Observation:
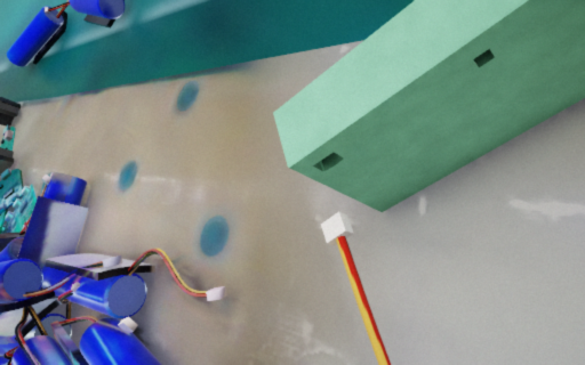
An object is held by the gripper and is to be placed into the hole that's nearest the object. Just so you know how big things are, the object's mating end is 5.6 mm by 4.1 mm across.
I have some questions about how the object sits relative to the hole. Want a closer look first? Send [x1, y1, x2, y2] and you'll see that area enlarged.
[210, 95, 480, 365]
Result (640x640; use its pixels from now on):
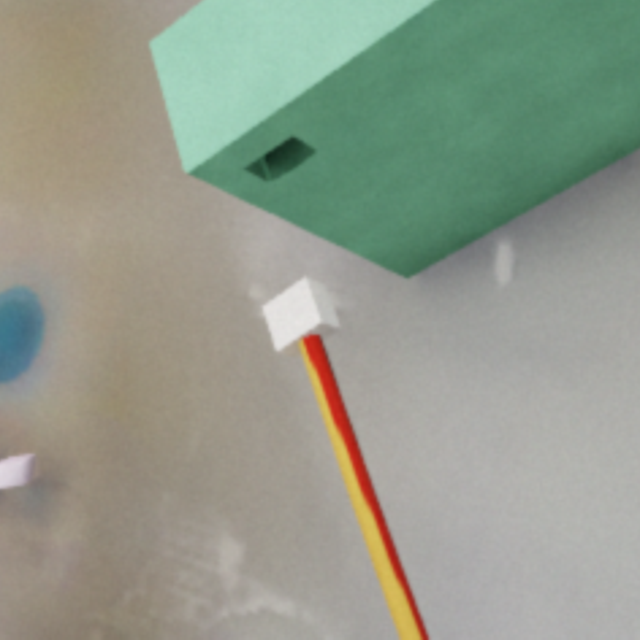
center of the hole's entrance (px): [281, 160]

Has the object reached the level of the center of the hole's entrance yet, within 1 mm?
no
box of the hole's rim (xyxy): [244, 137, 315, 180]
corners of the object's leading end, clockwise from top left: [261, 304], [305, 274], [328, 286], [285, 315]

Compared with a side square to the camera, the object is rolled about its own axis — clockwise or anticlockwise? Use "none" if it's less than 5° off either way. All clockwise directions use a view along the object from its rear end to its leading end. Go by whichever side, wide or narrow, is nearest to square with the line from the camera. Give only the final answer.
anticlockwise

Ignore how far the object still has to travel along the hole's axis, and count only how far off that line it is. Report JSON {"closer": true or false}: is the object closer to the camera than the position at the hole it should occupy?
{"closer": false}

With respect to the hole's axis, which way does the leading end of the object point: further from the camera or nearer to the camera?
further

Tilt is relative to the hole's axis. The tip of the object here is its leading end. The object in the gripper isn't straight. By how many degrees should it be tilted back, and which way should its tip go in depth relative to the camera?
7°, tip toward the camera
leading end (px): [295, 295]

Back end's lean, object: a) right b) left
b
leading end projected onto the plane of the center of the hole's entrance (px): [257, 175]
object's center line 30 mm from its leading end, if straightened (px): [396, 614]
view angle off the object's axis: 57°
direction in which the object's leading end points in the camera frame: [-0.17, -0.76, 0.63]
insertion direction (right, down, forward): [-0.22, -0.82, 0.53]
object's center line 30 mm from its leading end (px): [382, 606]

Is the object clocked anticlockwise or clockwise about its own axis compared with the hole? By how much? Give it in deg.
anticlockwise, 3°
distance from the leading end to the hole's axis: 3 mm
